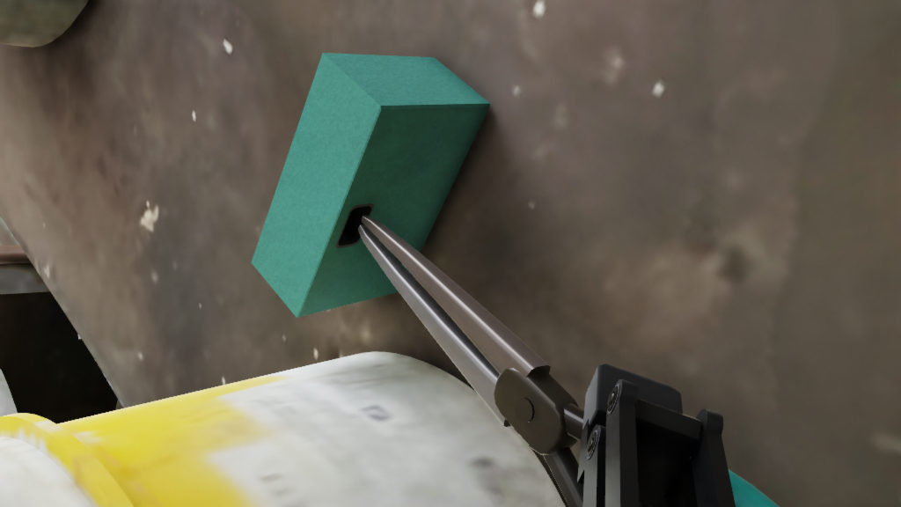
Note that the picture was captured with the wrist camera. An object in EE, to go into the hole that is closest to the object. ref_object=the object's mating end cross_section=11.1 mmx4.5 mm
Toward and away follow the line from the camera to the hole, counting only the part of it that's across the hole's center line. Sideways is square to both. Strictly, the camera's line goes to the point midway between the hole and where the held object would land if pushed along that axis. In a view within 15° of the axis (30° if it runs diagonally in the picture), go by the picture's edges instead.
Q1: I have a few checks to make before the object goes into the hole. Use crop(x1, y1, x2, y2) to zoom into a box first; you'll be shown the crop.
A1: crop(300, 140, 510, 350)
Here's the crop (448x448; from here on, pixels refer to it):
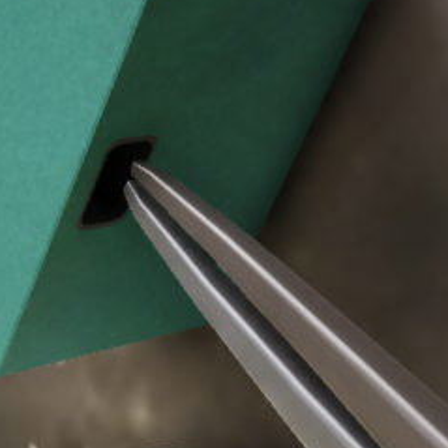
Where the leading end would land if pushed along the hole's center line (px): [115, 157]
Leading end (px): [133, 176]
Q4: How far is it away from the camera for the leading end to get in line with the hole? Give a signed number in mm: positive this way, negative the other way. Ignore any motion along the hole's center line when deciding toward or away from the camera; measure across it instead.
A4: 5.4
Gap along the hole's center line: 4.7 mm
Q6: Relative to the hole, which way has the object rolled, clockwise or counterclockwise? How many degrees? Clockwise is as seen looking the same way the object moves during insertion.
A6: 2 deg clockwise
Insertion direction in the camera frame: [-0.63, -0.62, 0.46]
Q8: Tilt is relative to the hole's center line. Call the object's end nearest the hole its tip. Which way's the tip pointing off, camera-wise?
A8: Away from the camera.
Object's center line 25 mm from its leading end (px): [224, 271]
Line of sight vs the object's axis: 46 deg
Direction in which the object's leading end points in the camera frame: [-0.56, -0.54, 0.62]
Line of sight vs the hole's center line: 57 deg
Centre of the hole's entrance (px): [116, 183]
